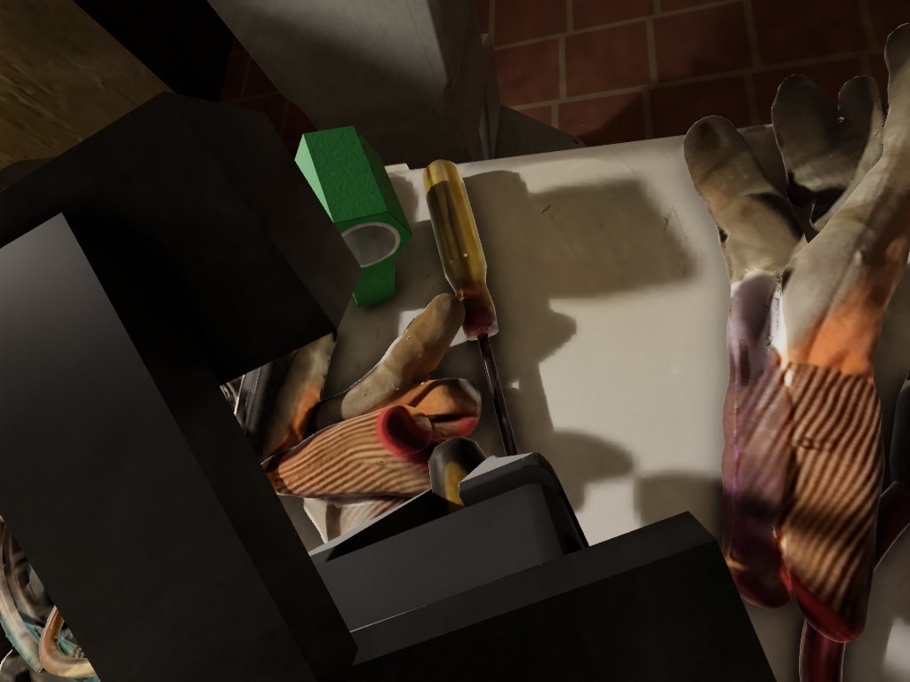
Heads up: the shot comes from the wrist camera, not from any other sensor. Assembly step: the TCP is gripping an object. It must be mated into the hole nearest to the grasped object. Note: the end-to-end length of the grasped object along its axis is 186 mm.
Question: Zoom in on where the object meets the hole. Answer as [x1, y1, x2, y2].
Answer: [150, 110, 580, 540]
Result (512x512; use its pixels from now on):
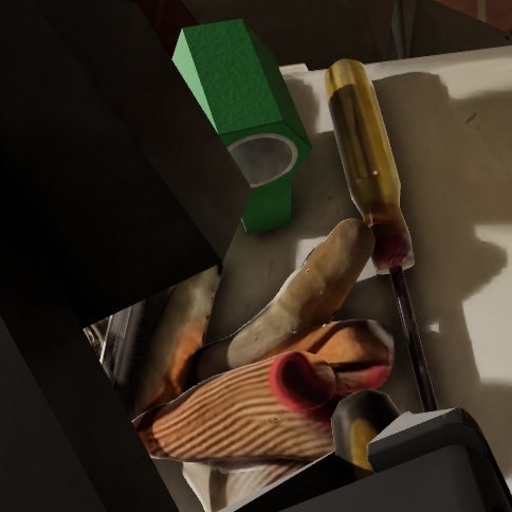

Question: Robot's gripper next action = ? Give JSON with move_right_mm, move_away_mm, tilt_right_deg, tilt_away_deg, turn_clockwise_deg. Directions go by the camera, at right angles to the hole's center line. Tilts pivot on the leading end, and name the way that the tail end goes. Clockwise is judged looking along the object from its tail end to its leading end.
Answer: {"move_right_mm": -3.6, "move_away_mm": -5.5, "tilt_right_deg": -1, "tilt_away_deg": 0, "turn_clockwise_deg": 0}

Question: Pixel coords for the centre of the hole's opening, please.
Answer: (257, 162)

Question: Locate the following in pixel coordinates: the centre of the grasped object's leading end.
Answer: (353, 392)

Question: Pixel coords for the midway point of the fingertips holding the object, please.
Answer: (381, 446)

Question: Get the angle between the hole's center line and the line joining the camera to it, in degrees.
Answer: 54°
